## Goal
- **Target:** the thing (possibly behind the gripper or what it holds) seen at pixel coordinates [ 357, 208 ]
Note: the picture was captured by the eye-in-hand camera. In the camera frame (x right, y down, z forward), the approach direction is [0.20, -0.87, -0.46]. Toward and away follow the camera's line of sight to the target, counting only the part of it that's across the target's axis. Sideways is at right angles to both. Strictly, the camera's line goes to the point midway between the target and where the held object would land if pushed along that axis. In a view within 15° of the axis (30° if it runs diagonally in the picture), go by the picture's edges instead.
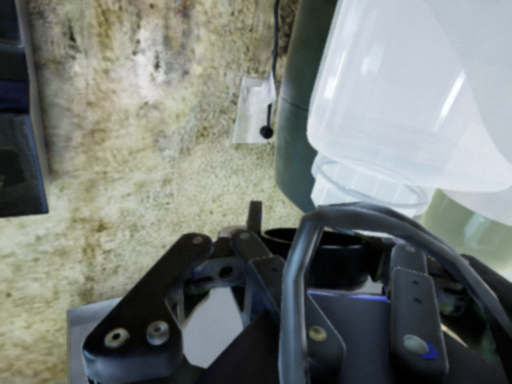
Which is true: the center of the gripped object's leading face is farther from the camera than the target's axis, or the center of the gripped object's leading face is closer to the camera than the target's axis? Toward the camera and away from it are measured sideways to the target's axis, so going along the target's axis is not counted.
closer
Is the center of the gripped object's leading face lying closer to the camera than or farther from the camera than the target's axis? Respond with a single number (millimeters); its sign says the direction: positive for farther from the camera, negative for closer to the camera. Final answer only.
-16
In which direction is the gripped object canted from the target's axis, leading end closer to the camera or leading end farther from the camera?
farther
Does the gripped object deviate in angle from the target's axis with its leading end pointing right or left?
left
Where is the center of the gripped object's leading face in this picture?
(313, 236)
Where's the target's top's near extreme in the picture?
(351, 230)
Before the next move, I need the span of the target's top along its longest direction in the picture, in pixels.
100 px
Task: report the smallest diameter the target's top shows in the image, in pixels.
39 px
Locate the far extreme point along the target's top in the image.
(361, 191)
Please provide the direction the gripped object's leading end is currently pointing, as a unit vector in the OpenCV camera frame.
[0.06, -1.00, -0.02]
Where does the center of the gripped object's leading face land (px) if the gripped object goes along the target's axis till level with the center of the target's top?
(322, 209)
